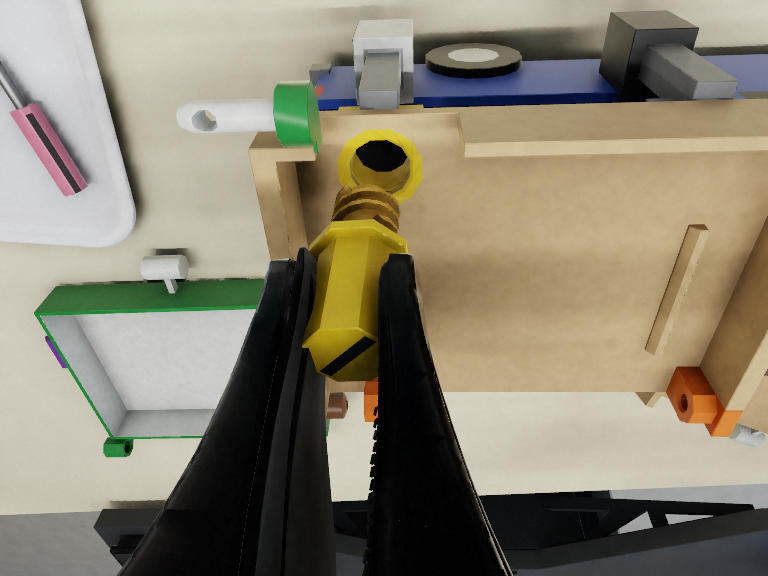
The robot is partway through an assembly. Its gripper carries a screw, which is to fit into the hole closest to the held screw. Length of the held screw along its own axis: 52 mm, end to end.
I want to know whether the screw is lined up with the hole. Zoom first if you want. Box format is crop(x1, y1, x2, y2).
crop(190, 70, 520, 400)
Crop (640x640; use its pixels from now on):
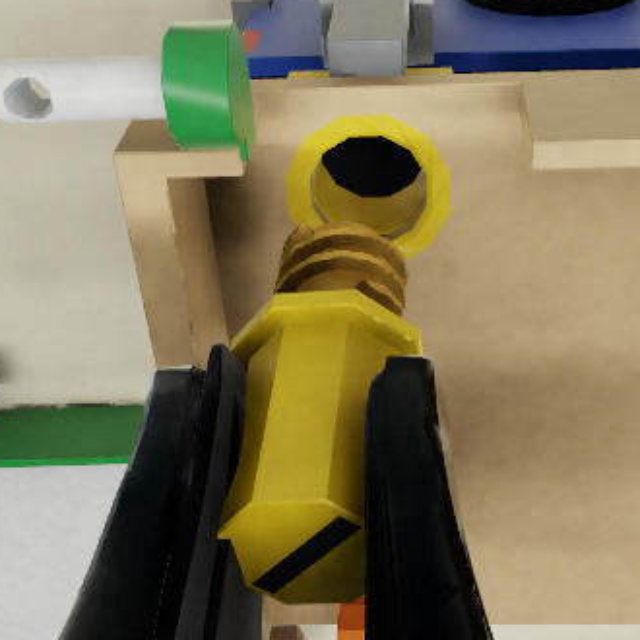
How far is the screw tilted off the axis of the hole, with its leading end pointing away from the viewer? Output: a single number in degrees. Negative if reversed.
-9
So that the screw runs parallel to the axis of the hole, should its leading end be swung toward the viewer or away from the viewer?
away
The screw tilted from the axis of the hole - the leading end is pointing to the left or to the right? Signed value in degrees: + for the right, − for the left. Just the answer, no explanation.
+1
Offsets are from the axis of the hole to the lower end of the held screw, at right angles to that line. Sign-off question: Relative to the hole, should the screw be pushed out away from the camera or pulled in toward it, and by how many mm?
Out away from the camera, 2.2 mm
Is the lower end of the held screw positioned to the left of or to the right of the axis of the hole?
left
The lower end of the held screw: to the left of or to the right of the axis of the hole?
left
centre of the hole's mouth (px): (368, 194)
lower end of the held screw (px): (345, 260)
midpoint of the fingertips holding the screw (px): (311, 394)
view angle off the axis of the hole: 26 deg
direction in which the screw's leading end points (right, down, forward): [0.06, -0.73, 0.68]
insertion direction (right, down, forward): [0.04, -0.61, 0.79]
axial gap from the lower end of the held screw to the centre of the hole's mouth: 26.5 mm
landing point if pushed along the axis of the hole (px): (354, 180)
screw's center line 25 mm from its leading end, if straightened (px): (333, 358)
